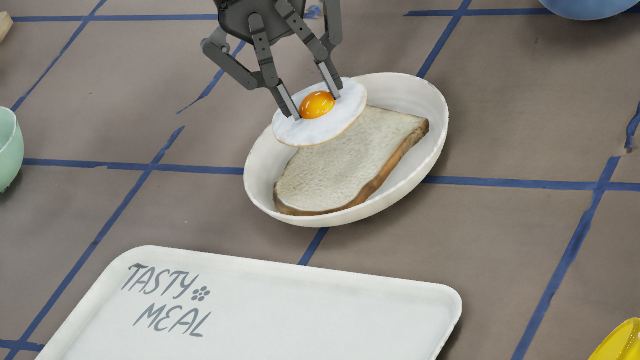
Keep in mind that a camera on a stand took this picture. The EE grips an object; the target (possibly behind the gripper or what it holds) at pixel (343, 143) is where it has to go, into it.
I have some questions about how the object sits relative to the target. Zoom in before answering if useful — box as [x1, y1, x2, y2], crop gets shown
[150, 0, 510, 360]
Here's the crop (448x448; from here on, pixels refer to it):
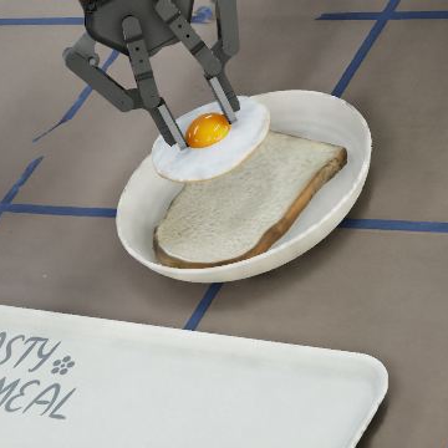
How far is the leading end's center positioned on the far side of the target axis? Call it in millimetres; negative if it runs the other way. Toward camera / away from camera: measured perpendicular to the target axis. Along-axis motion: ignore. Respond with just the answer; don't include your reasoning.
+8
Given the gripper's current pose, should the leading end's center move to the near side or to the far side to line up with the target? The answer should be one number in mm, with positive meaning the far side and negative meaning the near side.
-8
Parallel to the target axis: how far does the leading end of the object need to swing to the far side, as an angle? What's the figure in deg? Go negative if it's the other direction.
+1
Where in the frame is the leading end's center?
(213, 142)
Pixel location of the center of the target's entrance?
(241, 178)
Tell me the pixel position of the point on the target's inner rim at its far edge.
(210, 113)
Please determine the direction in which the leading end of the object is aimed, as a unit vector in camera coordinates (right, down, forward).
[0.37, 0.74, 0.56]
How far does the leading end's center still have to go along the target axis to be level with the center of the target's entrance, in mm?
33 mm
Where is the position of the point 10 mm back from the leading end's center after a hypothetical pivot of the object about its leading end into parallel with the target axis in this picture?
(208, 131)
